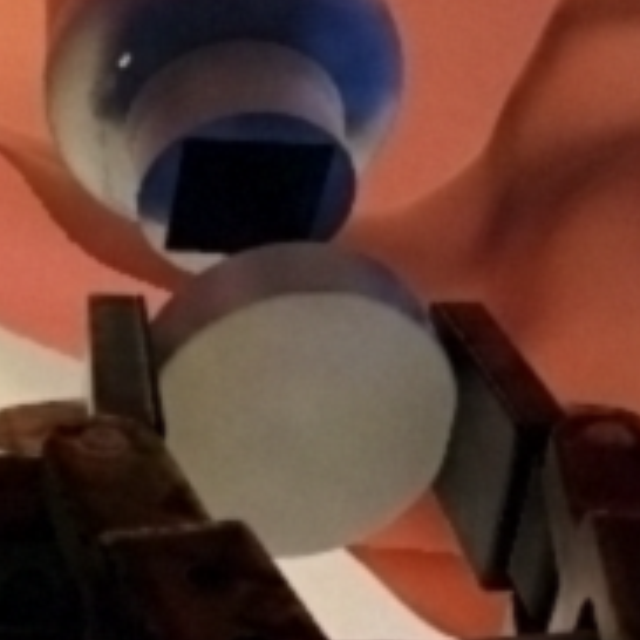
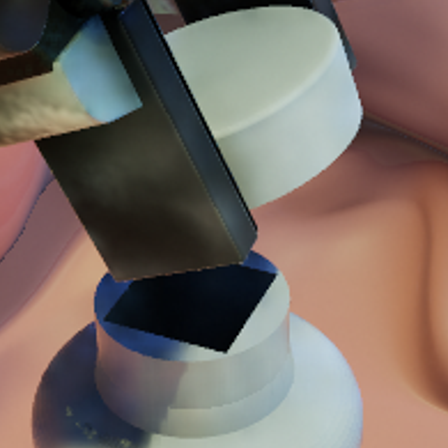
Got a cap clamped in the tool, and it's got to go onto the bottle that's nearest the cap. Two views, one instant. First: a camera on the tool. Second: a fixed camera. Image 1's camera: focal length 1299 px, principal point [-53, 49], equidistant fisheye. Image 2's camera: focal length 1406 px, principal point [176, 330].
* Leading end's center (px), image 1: [285, 381]
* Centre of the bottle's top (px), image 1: [248, 200]
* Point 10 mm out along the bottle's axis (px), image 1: [258, 250]
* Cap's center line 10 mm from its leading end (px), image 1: [297, 424]
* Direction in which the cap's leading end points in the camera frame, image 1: [0.08, -0.30, 0.95]
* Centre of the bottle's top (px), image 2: [191, 296]
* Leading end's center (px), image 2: [229, 146]
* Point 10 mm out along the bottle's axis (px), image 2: [189, 245]
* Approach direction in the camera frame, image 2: [0.04, 0.77, 0.64]
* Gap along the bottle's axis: 27.7 mm
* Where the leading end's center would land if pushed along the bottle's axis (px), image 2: [232, 296]
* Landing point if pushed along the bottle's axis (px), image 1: [256, 232]
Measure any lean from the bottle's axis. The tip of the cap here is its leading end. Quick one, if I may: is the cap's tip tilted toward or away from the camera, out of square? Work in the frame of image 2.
Toward
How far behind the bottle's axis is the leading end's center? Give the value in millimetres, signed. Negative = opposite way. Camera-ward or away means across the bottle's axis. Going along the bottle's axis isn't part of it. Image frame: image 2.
-0.4
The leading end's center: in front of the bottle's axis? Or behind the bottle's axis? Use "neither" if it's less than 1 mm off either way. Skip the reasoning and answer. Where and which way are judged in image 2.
neither
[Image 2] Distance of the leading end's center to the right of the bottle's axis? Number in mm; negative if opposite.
6.5
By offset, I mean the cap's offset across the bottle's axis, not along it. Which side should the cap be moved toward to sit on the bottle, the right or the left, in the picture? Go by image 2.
left
